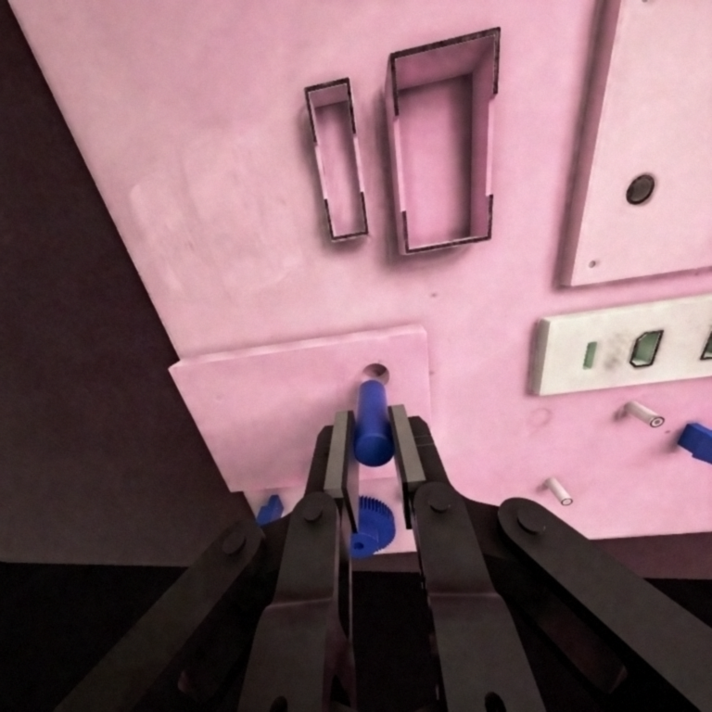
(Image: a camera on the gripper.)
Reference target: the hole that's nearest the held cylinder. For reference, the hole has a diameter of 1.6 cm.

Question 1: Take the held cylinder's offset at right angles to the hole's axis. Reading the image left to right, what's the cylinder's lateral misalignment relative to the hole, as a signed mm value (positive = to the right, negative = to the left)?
-2.7 mm

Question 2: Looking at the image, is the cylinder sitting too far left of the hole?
Yes

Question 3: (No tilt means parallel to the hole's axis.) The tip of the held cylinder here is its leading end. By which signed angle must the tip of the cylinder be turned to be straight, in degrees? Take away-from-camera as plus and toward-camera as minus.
-5°

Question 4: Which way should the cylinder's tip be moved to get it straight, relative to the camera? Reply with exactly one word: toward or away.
toward

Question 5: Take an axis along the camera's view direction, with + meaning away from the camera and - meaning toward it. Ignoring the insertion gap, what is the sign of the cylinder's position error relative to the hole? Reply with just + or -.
+
